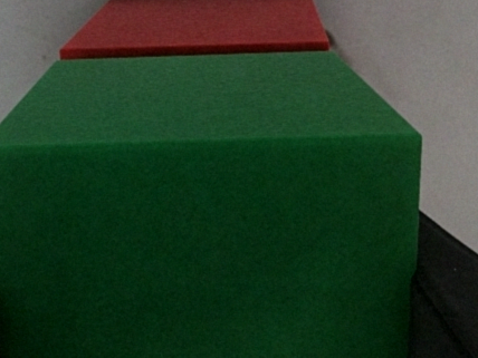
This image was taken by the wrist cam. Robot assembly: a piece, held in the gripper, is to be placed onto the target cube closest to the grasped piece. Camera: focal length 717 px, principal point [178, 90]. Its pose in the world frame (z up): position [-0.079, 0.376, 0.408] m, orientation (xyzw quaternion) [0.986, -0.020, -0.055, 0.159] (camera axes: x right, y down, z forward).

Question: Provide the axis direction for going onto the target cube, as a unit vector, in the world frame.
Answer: [0.00, 0.00, -1.00]

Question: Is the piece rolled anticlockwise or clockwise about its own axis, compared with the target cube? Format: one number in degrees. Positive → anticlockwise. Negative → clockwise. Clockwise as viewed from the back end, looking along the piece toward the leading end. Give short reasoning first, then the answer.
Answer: Across its leading end, its midline runs from [65, 190] to [332, 182]
Matched to the target cube, that would run from [65, 191] to [332, 180]
So it's rolled about 1° clockwise
Answer: -1

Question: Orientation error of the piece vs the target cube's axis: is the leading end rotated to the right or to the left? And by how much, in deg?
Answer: 4° left

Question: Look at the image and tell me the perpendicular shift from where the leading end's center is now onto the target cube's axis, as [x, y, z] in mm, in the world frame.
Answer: [-0.5, 0.6, 0.0]

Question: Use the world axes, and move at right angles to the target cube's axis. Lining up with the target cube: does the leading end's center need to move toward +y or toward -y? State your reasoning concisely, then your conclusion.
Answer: Move to the right ≈ -0.7 mm, along [0.98, -0.21, 0.00]
Move away from the viewer ≈ -0.5 mm, along [-0.21, -0.98, 0.00]
y: -0.7 × -0.21 + -0.5 × -0.98 = 0.6 mm
Answer: +y

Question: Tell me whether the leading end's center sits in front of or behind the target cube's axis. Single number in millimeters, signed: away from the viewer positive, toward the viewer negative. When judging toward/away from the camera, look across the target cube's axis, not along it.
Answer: 0.5

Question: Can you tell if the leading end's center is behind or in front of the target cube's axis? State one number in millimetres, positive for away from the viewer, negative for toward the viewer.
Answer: 0.5

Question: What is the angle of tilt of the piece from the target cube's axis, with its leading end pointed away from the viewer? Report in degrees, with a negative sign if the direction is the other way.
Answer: 5

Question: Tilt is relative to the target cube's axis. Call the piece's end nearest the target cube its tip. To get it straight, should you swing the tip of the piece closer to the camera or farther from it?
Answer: closer

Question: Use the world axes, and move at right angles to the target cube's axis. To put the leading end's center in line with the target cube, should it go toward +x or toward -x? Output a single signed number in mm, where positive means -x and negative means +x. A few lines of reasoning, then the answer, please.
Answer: Move to the right ≈ -0.7 mm, along [0.98, -0.21, 0.00]
Move away from the viewer ≈ -0.5 mm, along [-0.21, -0.98, 0.00]
x: -0.7 × 0.98 + -0.5 × -0.21 = -0.6 mm
Answer: 0.6

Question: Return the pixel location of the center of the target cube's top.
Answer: [197, 170]

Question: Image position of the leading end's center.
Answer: [198, 186]

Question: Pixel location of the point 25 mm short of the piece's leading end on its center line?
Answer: [200, 246]

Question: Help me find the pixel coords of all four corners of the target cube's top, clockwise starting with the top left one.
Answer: [56, 48], [330, 40], [328, 283], [83, 280]

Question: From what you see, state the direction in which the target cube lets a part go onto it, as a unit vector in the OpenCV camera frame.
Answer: [0.10, -0.32, 0.94]

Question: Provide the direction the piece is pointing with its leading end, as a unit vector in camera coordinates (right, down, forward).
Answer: [0.01, -0.24, 0.97]

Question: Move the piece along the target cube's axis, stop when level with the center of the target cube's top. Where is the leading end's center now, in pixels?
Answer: [200, 173]

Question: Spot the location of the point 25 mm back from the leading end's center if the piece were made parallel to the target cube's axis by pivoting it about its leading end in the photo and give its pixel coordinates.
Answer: [185, 257]
